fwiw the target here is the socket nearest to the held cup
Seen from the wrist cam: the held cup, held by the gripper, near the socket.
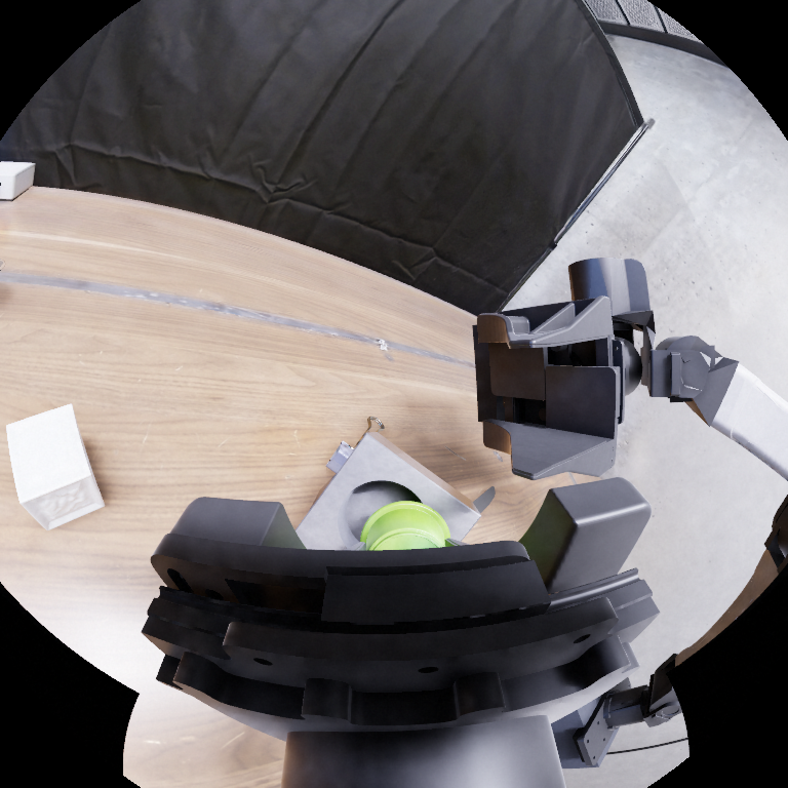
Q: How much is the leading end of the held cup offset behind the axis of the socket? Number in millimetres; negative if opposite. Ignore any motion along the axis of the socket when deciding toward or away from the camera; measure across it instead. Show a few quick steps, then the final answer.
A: Leading end at (405, 543), socket at (382, 525)
Gap along the axis ≈ 3.0 mm
Pushed straight in, it lands at (405, 541)
Its miss has a component of 9.3 px away from the viewer
Scale that way ≈ 1.62 px/mm
Offset = 9.3 / 1.62 = 5.7 mm
So: 5.7
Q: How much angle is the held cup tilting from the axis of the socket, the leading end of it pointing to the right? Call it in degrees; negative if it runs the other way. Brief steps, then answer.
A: Leading end at (405, 543)
10 mm back along its center line: (406, 549)
If it were straight, that would be at (404, 549)
The difference has a component of 1.7 px to the right
At about 1.88 px/mm, that's 1.7 / 1.88 = 0.9 mm
Its tail end leans asin(0.9 / 10) = 5° that way, so its leading end points to the left
So: -5
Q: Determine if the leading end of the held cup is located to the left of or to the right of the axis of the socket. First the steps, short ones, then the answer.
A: Leading end at (405, 543), socket at (382, 525)
Gap along the axis ≈ 3.0 mm
Pushed straight in, it lands at (405, 541)
Its miss has a component of 27.2 px to the right
Scale that way ≈ 1.76 px/mm
Offset = 27.2 / 1.76 = 15.5 mm
So: right
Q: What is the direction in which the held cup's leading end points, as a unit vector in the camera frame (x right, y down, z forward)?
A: [0.00, 0.10, 1.00]
